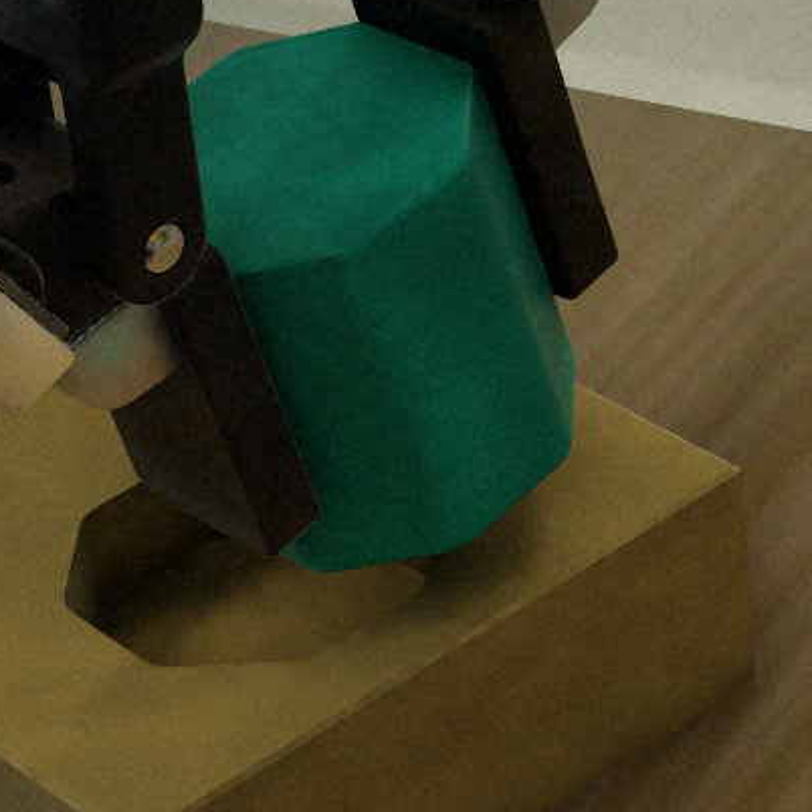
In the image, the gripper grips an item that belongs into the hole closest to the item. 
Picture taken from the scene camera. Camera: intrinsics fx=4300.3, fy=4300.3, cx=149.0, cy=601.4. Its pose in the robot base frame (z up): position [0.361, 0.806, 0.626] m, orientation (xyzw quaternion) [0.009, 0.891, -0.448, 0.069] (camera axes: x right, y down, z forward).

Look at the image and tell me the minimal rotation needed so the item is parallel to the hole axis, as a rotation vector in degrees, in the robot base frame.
[7, -10, 0]
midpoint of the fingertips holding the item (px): (383, 387)
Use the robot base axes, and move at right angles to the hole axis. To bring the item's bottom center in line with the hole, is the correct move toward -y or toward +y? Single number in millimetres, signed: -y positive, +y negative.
-3.8
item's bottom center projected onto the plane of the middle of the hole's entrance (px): (410, 517)
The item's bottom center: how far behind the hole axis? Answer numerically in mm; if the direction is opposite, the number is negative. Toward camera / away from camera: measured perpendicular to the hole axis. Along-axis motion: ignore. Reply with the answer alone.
2.3
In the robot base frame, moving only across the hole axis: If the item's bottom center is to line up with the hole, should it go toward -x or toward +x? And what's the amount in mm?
+x, 16.9 mm
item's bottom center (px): (400, 439)
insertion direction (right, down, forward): [0.13, 0.80, 0.59]
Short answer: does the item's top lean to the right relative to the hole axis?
no
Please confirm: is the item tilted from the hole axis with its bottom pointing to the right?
yes
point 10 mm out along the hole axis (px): (238, 473)
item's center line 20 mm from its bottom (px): (347, 296)
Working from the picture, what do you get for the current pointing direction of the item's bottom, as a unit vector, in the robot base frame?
[-0.18, -0.12, -0.98]
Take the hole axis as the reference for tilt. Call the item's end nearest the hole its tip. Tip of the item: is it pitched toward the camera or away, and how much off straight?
Away, 6°
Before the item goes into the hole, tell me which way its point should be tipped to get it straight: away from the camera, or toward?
Toward
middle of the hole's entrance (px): (249, 551)
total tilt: 12°
